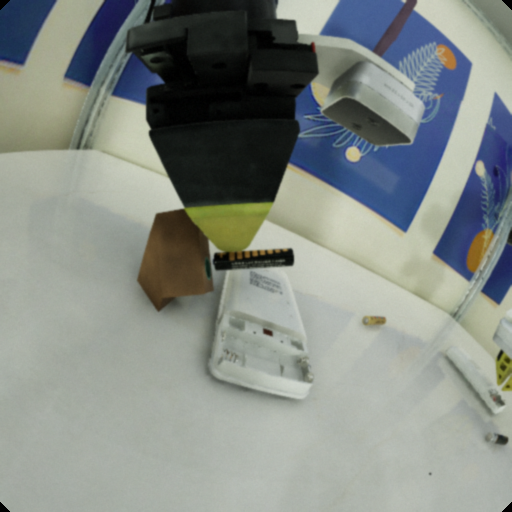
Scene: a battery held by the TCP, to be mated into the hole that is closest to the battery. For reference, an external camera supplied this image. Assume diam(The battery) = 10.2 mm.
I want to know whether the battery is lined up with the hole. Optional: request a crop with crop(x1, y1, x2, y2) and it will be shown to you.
crop(190, 230, 290, 330)
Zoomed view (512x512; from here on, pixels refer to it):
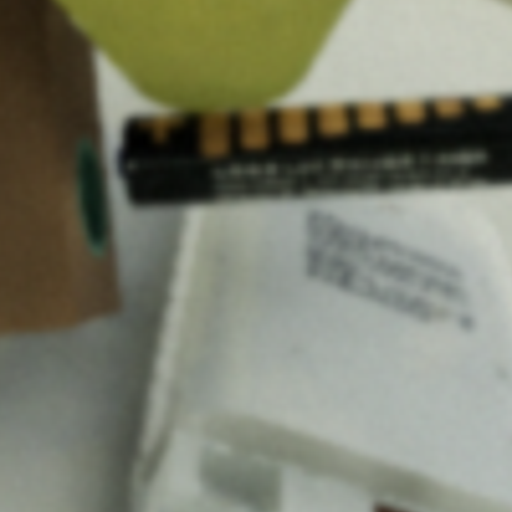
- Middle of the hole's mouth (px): [92, 197]
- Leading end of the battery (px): [117, 163]
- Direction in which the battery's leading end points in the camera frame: [-1.00, 0.06, -0.04]
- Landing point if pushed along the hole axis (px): [85, 167]

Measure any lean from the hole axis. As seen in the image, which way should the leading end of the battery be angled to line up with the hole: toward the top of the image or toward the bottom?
bottom

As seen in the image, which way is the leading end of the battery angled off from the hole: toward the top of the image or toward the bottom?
top

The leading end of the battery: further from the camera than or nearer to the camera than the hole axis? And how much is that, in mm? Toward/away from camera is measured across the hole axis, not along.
Unclear from this view: probably between 8 mm nearer and 3 mm further. A closer look or another angle would help.

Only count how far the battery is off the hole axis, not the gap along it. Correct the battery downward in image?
Yes
